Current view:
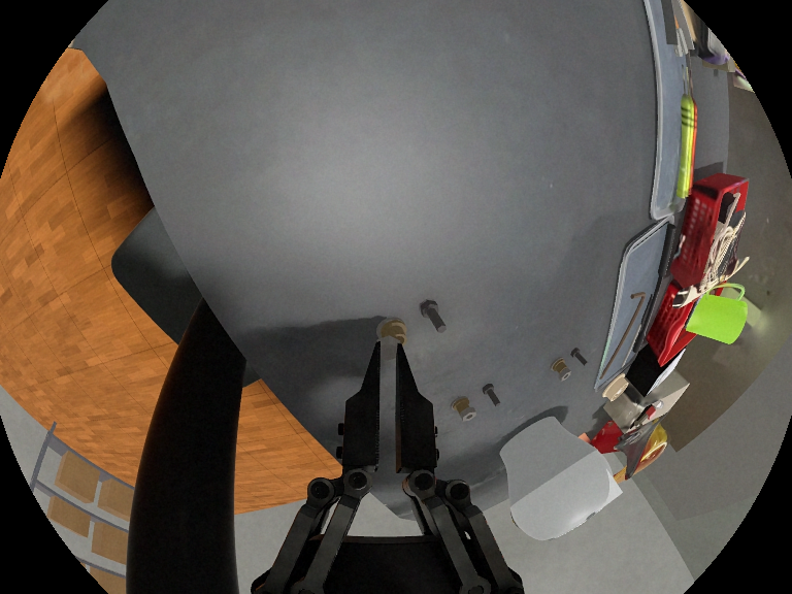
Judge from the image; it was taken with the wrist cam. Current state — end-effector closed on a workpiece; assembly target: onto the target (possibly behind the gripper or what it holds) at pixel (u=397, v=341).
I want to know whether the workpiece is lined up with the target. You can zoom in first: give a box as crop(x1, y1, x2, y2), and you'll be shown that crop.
crop(330, 280, 440, 390)
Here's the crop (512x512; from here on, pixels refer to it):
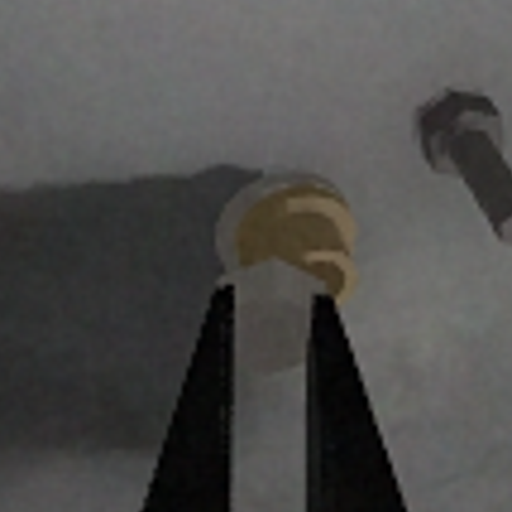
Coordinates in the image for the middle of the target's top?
(314, 285)
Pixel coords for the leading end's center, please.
(270, 300)
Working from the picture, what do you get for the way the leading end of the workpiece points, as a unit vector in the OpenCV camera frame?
[-0.03, -0.62, 0.79]
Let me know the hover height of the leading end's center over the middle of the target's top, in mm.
2.9 mm
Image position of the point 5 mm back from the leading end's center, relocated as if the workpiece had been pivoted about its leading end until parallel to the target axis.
(282, 332)
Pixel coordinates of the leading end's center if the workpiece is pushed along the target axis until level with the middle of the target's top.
(263, 282)
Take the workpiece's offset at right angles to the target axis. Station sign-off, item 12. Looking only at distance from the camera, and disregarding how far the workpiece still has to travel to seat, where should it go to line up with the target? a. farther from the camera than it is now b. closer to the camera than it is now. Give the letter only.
a
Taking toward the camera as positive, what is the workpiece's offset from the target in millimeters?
3.3 mm
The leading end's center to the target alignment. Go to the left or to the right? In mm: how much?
Right, 5.1 mm
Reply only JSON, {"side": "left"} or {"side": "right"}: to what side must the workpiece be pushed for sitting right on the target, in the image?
{"side": "right"}
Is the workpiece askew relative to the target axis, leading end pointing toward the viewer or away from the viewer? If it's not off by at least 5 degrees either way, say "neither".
neither
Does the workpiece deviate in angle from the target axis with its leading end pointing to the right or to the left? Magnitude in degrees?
Right, 15 degrees
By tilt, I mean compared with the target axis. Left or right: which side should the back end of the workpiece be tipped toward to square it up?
Right
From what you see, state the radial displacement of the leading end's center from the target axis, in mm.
6.0 mm
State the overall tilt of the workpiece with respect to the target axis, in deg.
15 degrees
